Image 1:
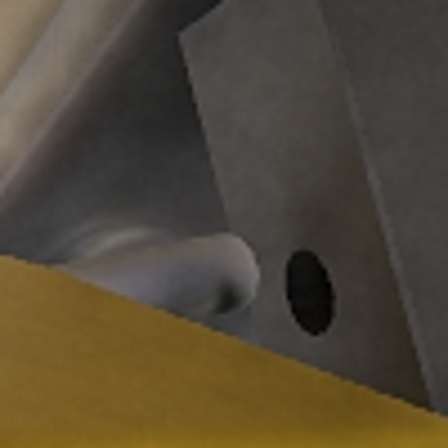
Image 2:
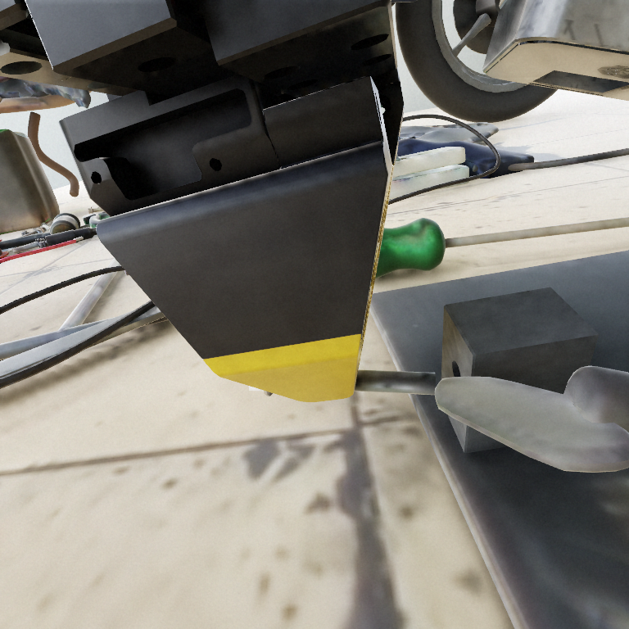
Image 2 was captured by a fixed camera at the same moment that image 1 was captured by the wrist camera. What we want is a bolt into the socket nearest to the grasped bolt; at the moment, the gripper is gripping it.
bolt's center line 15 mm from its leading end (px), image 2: (379, 381)
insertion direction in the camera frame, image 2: [0.99, -0.17, -0.02]
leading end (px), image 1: (228, 272)
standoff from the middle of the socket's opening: 6.0 mm
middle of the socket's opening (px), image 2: (456, 372)
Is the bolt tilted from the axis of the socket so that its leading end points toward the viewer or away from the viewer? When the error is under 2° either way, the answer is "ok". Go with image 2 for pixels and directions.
toward
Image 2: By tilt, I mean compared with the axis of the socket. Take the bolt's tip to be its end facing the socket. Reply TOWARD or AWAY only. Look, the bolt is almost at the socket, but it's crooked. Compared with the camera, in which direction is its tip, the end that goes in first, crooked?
TOWARD
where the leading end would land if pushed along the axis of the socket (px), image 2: (456, 380)
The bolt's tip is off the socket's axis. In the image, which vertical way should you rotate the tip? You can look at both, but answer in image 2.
Up
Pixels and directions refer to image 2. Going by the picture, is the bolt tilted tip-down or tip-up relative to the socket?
tip-down
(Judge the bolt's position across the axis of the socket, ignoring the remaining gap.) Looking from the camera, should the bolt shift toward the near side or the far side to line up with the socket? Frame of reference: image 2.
Near side
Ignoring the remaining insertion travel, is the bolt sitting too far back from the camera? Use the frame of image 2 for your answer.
Yes.
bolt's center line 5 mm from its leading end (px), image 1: (177, 283)
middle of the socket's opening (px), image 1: (309, 292)
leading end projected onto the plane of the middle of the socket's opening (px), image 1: (297, 258)
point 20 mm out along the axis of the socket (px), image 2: (383, 384)
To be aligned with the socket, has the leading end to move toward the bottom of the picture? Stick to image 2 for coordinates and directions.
no
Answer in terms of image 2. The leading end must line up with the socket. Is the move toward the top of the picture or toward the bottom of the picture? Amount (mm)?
up, 2.0 mm
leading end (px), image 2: (434, 383)
